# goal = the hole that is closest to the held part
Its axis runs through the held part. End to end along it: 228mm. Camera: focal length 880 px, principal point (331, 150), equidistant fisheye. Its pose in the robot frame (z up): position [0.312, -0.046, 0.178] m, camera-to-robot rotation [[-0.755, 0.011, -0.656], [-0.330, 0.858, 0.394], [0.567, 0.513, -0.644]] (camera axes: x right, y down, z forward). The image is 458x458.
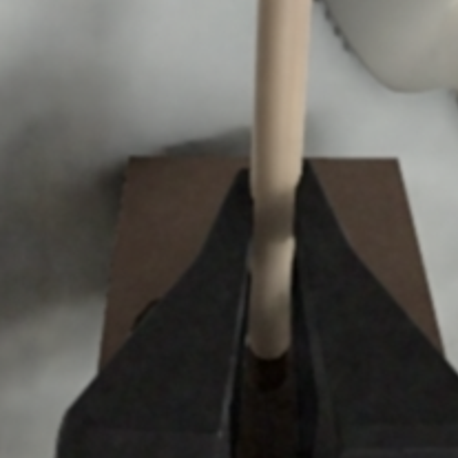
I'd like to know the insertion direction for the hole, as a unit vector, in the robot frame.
[-0.32, 0.95, 0.00]

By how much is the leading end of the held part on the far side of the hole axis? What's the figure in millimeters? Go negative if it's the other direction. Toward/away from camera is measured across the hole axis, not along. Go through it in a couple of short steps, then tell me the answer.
Leading end at (269, 338), hole at (270, 343)
Gap along the axis ≈ 1.3 mm
Pushed straight in, it lands at (269, 342)
Its miss has a component of 0.7 px farther from the camera
Scale that way ≈ 3.59 px/mm
Offset = 0.7 / 3.59 = 0.2 mm
Final answer: 0.2

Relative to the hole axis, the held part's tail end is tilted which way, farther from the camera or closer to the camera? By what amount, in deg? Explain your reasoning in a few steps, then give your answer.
If it were straight, the held part would be seen about 42° from end-on
It's seen about 50° from end-on
Its tail end leans 50 - 42 = 8° farther from the camera, so its leading end points closer to the camera
Final answer: farther, 8 degrees

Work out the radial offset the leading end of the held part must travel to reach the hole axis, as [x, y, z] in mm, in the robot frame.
[0.0, 0.0, 0.3]

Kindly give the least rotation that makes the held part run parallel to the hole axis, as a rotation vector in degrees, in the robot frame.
[-6, -2, 4]

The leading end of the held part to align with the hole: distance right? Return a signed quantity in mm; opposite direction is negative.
0.2
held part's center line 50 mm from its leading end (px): (278, 119)
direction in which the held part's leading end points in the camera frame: [-0.07, 0.88, 0.47]
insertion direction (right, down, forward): [-0.07, 0.81, 0.58]
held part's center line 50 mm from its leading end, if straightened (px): (277, 139)
